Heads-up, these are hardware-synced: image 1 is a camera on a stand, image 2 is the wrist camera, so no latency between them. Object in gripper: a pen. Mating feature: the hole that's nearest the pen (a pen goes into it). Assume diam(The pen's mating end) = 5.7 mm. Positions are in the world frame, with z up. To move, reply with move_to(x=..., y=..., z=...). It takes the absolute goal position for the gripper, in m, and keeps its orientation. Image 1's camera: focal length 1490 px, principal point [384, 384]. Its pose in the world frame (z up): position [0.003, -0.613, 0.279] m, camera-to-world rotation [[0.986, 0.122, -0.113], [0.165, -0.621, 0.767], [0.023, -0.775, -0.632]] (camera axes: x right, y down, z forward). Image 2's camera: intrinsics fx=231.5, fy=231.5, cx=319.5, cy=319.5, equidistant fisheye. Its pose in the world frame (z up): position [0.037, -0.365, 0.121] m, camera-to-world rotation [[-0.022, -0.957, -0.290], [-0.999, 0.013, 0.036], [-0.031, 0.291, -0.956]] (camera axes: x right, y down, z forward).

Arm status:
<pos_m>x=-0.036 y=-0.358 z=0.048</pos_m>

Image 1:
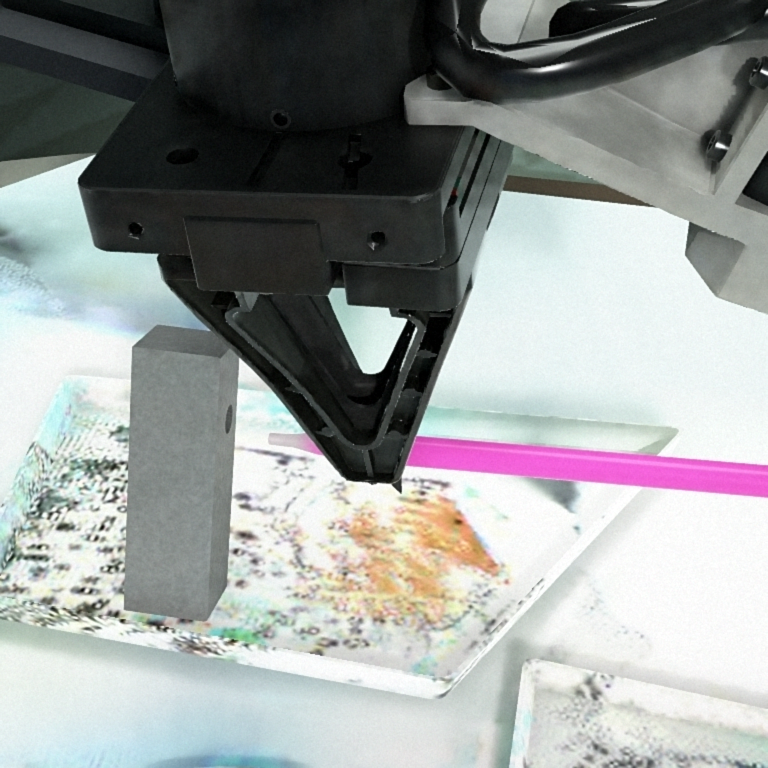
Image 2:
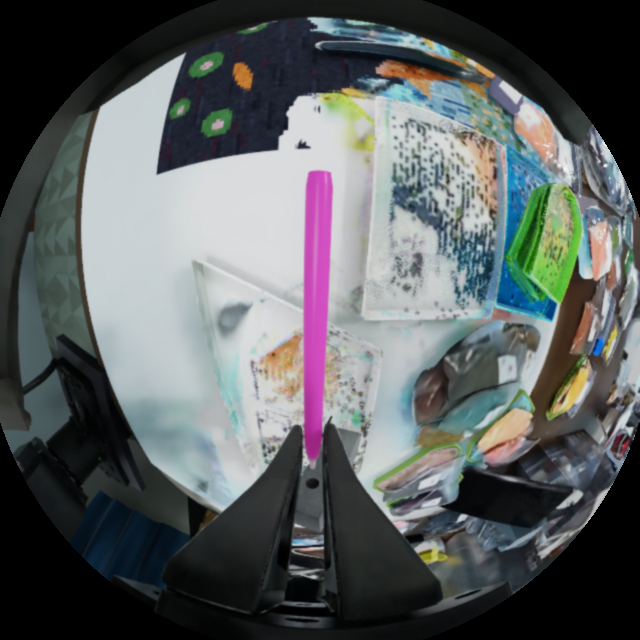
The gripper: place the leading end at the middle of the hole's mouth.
move_to(x=-0.046, y=-0.358, z=0.052)
